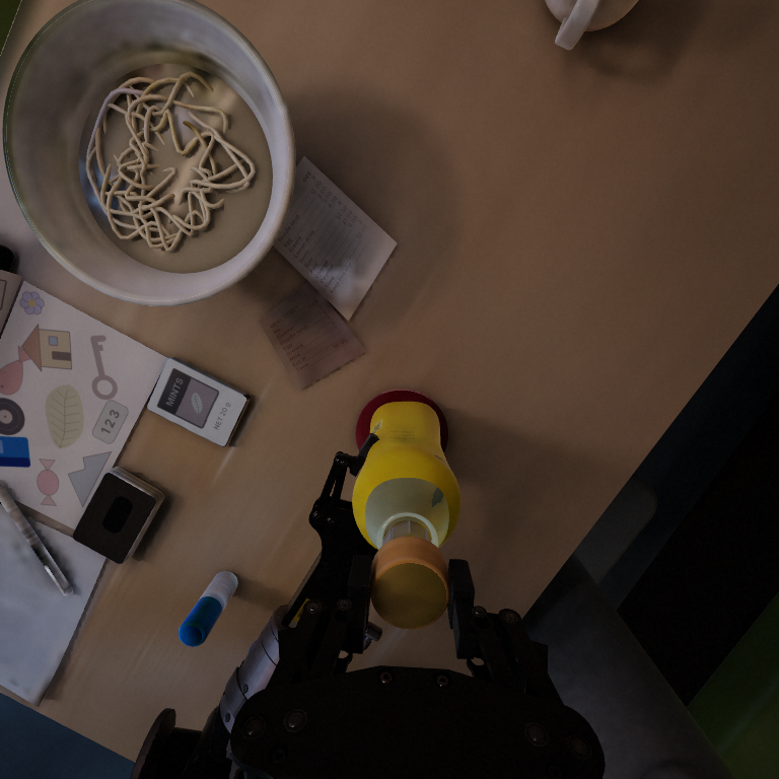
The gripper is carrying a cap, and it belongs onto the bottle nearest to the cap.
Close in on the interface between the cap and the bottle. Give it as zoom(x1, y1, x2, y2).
zoom(310, 460, 500, 650)
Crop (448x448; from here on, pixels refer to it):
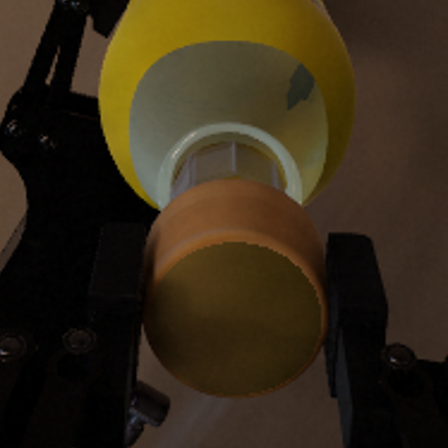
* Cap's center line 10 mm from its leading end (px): (234, 295)
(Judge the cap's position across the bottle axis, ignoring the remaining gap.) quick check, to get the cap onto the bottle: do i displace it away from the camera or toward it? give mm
away from the camera, 12.7 mm
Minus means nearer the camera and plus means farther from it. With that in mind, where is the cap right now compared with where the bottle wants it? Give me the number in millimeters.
-12.7 mm
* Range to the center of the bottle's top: 23.0 cm
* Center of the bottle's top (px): (230, 226)
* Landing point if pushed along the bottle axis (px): (230, 169)
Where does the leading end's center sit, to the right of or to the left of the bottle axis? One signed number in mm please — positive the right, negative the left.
+0.5
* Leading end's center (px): (233, 259)
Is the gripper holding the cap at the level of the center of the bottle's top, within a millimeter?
No
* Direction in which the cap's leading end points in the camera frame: [0.03, -0.19, 0.98]
